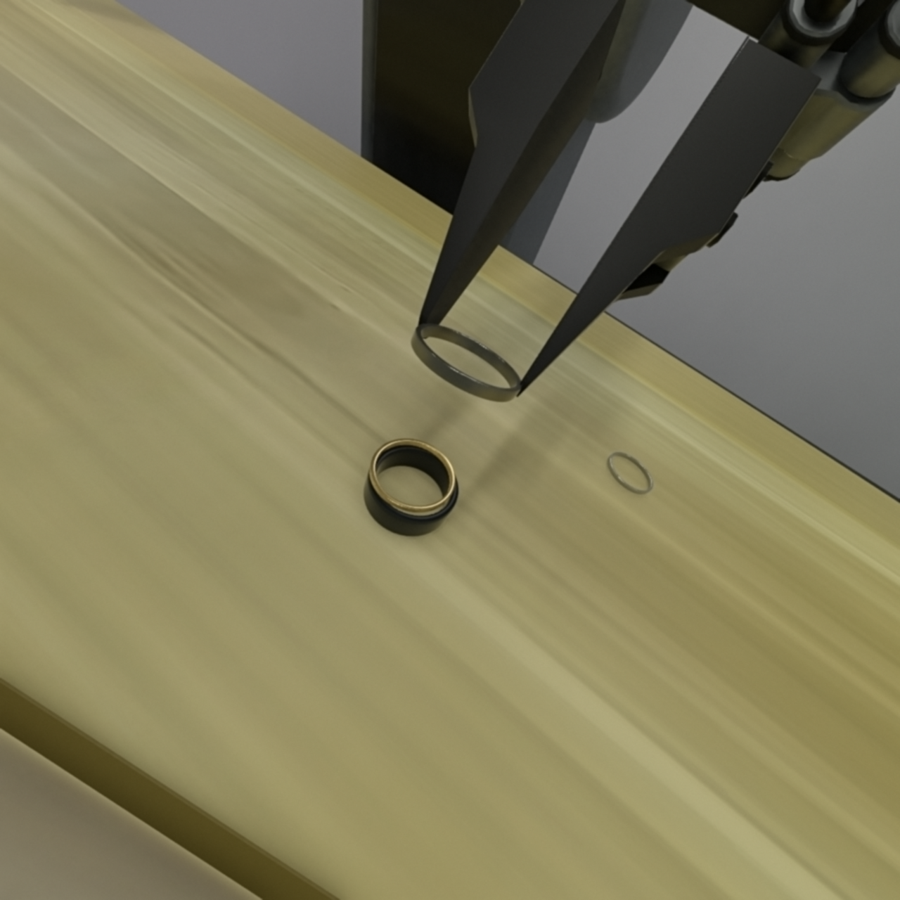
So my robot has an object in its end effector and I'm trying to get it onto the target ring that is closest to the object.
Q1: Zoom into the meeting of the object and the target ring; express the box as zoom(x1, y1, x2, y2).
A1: zoom(300, 260, 580, 540)
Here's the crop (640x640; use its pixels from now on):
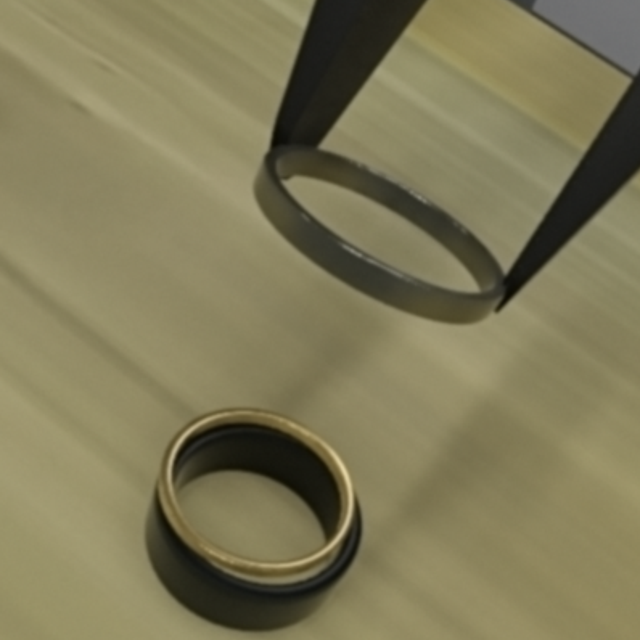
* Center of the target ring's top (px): (262, 482)
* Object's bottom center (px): (376, 243)
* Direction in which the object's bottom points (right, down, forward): [-0.45, 0.72, 0.53]
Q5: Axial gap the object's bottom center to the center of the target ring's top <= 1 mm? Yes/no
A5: No
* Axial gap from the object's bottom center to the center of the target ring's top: 32.0 mm
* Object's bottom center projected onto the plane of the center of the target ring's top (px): (265, 481)
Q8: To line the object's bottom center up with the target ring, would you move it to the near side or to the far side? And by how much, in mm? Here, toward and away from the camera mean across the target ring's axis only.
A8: Near side, 0.3 mm
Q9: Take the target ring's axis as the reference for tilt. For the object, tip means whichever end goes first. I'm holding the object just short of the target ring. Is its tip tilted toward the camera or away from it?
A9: Toward the camera.
